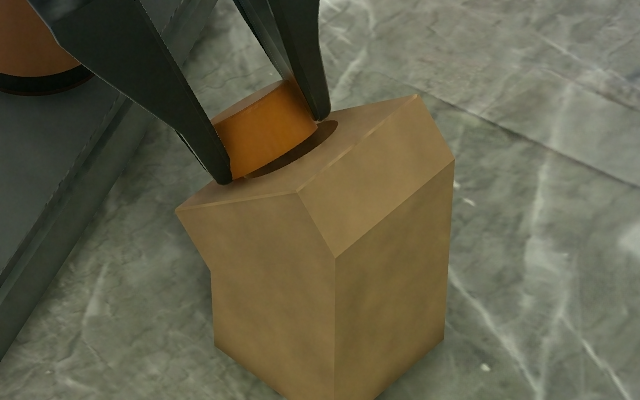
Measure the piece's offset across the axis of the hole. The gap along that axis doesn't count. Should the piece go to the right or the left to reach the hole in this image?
The right

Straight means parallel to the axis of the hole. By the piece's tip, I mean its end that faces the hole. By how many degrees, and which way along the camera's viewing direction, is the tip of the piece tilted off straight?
5° toward the camera

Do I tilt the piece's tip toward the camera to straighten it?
No.

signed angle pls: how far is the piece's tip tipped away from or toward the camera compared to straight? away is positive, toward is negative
-5°
